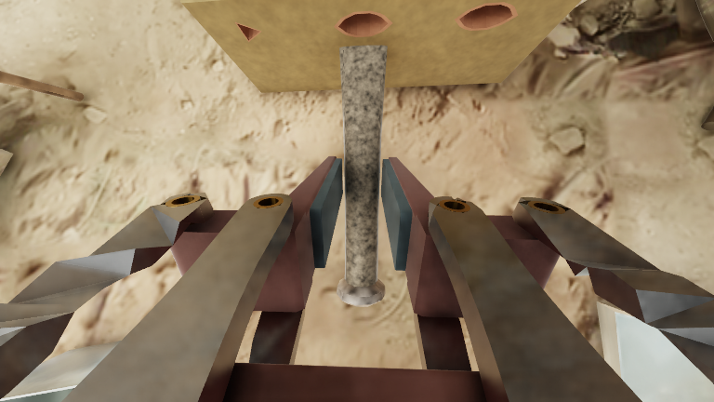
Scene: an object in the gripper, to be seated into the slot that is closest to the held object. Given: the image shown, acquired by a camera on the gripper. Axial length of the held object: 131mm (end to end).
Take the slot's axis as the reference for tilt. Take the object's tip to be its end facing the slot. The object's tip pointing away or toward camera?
toward
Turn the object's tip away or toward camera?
away
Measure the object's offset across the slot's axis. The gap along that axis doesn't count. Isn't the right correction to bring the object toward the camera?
No
